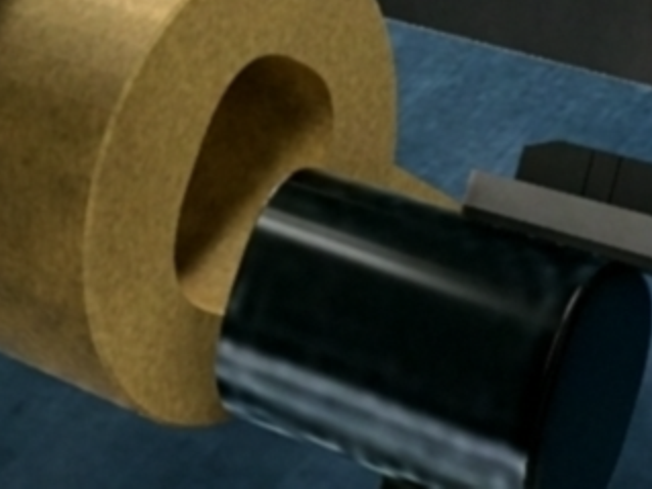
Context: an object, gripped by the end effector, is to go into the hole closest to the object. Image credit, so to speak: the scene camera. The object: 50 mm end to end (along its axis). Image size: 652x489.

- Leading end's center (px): [288, 294]
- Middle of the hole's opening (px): [257, 186]
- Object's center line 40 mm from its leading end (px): [530, 378]
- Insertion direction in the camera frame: [-0.76, -0.17, 0.63]
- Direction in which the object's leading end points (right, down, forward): [-0.79, -0.17, 0.59]
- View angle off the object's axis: 59.3 degrees
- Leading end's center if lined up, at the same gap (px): [313, 204]
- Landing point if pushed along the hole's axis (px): [233, 273]
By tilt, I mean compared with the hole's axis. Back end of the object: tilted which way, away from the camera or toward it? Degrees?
Away from the camera, 2.3°
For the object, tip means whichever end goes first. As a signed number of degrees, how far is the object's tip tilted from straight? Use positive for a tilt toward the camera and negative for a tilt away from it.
+2.3°
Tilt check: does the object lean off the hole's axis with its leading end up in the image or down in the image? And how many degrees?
Down, 0.8 degrees
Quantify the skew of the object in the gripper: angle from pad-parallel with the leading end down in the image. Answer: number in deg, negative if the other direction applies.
-0.1
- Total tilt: 2.5 degrees
